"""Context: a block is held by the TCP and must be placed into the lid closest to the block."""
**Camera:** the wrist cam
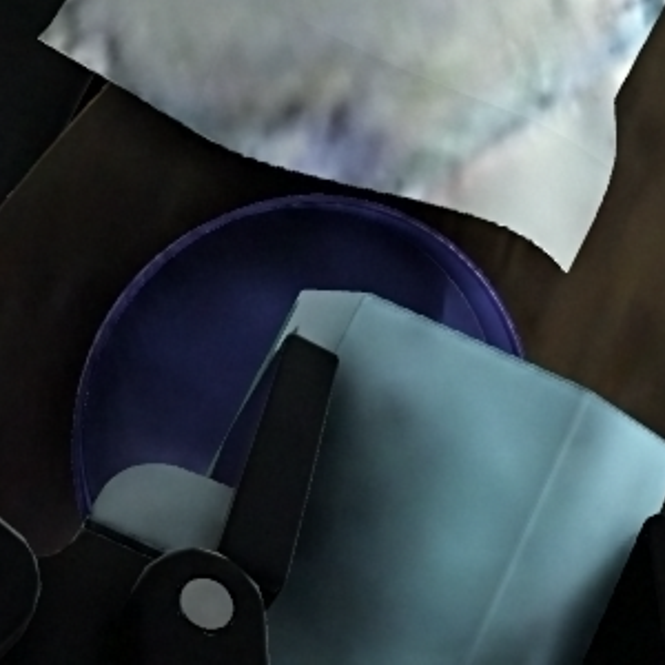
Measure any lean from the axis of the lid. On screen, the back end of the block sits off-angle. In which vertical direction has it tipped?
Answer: Up
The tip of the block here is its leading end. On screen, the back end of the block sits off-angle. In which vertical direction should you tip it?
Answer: Down
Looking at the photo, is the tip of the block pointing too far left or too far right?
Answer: It's pointing too far right.
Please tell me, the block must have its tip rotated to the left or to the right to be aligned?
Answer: To the left.
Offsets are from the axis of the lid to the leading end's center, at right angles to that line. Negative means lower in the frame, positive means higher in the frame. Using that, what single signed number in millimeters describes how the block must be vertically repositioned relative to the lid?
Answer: +4.2 mm
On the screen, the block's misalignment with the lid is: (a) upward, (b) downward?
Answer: (b) downward
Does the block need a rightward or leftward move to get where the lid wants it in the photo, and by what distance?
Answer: Leftward, 1.6 mm
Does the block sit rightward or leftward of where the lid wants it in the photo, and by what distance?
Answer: Rightward, 1.6 mm
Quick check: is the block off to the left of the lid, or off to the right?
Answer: It's off to the right.
